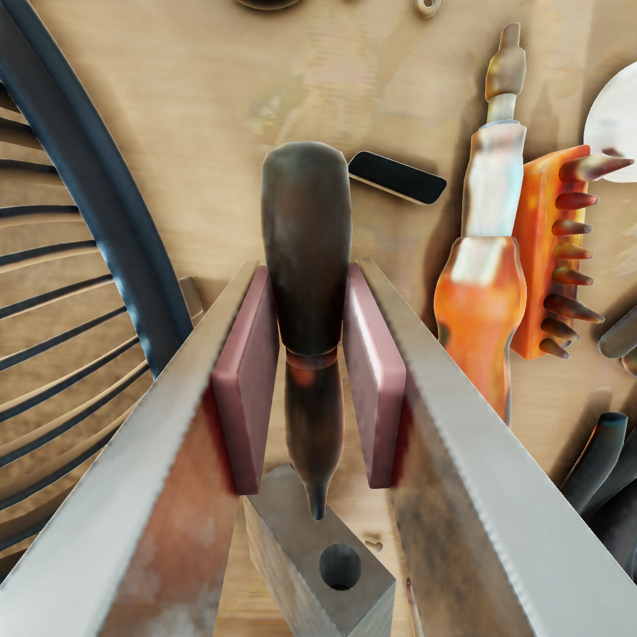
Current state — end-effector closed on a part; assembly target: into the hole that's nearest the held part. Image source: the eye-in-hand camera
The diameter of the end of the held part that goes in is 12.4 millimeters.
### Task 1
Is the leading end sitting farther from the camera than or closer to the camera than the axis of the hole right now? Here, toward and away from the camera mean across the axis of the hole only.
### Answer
Farther
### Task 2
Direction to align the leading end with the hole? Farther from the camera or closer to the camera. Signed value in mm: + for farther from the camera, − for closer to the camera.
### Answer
-2.4
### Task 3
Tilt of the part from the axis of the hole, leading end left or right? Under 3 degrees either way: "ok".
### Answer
ok
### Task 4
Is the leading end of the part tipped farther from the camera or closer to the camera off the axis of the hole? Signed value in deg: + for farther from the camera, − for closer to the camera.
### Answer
2
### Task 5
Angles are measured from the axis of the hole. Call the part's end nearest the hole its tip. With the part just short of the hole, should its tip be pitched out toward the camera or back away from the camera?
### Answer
Out toward the camera
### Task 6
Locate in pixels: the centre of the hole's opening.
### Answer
(340, 565)
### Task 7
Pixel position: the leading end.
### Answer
(317, 515)
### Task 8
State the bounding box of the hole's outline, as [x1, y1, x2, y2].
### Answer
[318, 543, 361, 590]
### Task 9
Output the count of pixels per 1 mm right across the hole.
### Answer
3.0
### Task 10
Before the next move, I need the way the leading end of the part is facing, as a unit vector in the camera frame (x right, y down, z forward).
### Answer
[0.02, 0.93, 0.36]
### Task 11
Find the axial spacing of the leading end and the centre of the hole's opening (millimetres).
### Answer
19.6 mm
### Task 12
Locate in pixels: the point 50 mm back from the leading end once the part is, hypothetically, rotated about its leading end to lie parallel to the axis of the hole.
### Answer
(315, 378)
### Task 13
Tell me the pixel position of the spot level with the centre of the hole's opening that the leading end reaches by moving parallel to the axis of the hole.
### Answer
(318, 557)
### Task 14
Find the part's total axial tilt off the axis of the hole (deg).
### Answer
2 degrees
